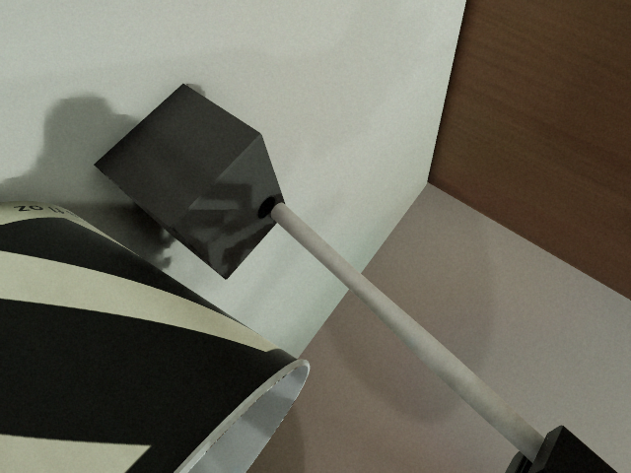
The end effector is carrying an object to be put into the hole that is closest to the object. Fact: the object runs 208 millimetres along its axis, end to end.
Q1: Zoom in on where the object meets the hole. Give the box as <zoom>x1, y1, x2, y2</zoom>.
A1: <zoom>240, 160, 340, 260</zoom>
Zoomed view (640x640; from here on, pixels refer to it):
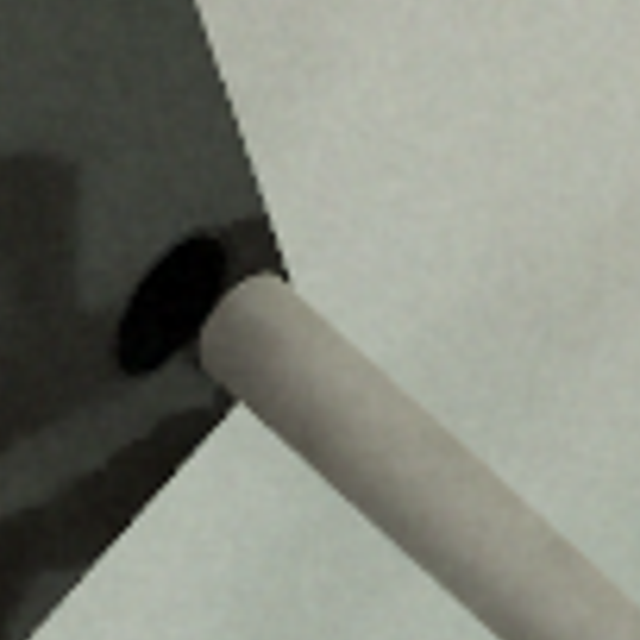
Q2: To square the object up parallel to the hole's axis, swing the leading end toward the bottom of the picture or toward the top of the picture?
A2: Down
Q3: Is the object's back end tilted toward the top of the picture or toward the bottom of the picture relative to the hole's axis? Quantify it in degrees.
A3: 6° down
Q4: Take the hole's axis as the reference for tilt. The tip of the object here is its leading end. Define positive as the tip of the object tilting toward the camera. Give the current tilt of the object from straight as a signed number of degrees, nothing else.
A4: -7
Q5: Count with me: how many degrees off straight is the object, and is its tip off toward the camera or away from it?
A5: 7 degrees, away from the camera.
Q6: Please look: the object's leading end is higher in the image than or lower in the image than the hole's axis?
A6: Higher
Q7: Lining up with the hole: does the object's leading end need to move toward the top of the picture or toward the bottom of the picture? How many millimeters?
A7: 2 mm down
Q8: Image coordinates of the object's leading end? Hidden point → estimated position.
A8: [242, 323]
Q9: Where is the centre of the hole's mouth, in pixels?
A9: [170, 305]
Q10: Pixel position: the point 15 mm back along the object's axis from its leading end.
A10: [397, 466]
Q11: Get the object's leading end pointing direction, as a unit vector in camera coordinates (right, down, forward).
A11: [-0.67, -0.61, 0.42]
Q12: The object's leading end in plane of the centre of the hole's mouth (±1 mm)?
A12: No
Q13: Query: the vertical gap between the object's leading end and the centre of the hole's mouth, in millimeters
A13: 5
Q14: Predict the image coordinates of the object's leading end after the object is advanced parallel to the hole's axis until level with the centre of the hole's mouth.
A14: [184, 282]
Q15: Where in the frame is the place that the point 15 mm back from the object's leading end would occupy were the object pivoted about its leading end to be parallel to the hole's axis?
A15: [423, 452]
